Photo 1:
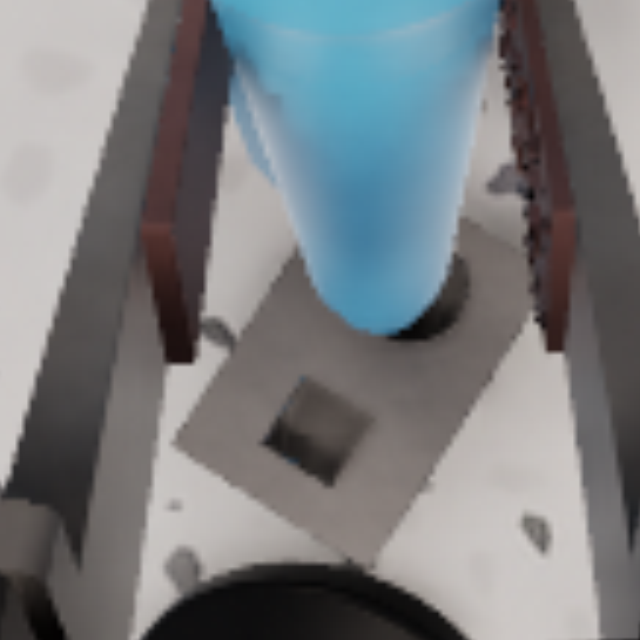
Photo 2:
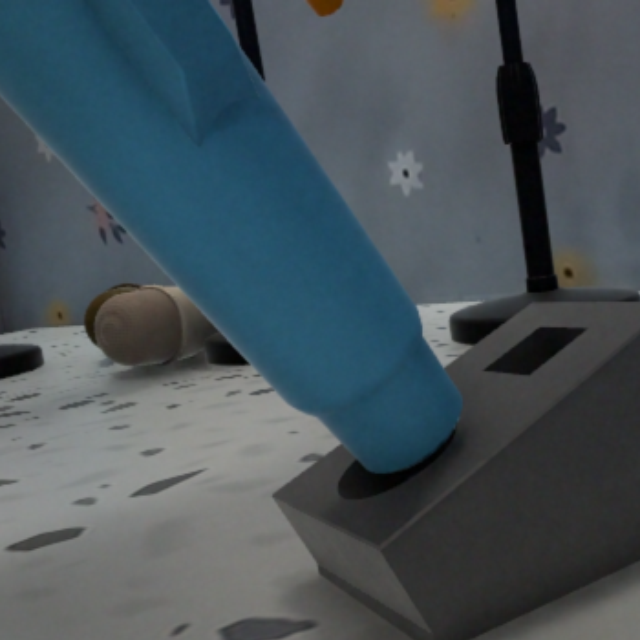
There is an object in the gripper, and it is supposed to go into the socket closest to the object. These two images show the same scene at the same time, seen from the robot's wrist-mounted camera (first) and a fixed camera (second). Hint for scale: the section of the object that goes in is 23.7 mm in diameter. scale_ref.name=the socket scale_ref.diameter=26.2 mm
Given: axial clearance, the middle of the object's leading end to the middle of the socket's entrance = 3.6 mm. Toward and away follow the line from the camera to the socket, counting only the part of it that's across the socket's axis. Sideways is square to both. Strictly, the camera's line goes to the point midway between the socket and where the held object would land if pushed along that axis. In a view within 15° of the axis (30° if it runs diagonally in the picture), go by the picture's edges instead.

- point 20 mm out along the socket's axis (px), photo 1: [410, 277]

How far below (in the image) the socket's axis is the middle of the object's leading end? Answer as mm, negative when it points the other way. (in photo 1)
+0.4

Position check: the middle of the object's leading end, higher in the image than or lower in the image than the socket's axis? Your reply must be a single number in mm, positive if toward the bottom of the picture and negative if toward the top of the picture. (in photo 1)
+0.4

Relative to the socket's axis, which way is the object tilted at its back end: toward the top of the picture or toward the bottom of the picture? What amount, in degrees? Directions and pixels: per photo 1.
up, 11°

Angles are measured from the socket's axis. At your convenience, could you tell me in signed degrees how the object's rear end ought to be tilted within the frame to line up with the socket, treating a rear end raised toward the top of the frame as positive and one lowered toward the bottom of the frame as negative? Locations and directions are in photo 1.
-11°
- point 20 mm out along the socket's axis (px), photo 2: [346, 373]
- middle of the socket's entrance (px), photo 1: [410, 283]
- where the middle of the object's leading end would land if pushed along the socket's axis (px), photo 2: [424, 448]
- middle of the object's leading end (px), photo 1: [380, 284]
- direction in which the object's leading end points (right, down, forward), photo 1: [0.07, 0.40, 0.92]
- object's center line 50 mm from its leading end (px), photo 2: [252, 229]
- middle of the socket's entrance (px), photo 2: [396, 456]
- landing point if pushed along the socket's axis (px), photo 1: [381, 285]
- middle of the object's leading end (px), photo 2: [416, 433]
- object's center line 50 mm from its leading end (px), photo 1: [375, 216]

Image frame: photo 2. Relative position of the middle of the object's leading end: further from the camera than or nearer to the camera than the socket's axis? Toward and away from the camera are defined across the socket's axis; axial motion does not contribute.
nearer
